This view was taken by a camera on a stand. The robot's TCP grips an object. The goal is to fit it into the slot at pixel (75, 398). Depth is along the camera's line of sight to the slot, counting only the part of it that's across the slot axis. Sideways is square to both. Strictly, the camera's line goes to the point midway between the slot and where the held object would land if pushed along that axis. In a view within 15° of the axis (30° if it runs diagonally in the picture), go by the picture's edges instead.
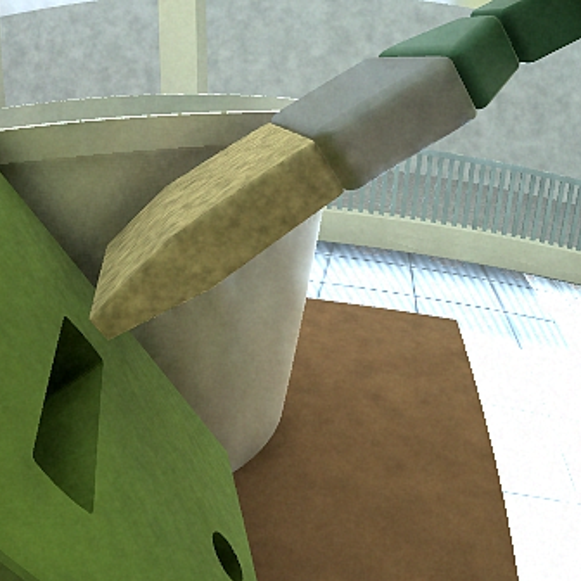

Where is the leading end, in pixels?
[106, 285]
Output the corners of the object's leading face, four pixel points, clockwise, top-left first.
[106, 243], [120, 261], [107, 344], [86, 320]
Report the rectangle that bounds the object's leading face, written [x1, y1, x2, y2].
[86, 243, 120, 344]
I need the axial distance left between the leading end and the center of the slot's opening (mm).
8.8 mm
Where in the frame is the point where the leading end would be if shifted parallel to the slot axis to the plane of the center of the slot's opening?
[71, 309]
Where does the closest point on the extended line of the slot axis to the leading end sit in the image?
[118, 370]
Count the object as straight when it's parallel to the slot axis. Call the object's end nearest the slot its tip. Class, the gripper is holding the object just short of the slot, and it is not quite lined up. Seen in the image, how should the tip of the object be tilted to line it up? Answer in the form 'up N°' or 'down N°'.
up 2°
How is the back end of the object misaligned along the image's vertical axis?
Tilted up
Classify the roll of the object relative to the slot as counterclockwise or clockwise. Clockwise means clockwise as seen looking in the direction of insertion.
clockwise
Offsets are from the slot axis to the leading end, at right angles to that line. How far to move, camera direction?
24.3 mm toward the camera.
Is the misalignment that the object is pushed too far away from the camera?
Yes
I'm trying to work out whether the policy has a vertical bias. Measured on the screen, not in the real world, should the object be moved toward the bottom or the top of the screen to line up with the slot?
Bottom
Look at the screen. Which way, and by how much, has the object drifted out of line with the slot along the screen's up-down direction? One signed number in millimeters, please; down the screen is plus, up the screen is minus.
-13.5 mm
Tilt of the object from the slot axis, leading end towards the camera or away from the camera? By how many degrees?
away, 2°
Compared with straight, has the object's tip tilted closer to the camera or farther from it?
Farther from the camera.
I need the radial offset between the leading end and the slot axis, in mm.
27.8 mm
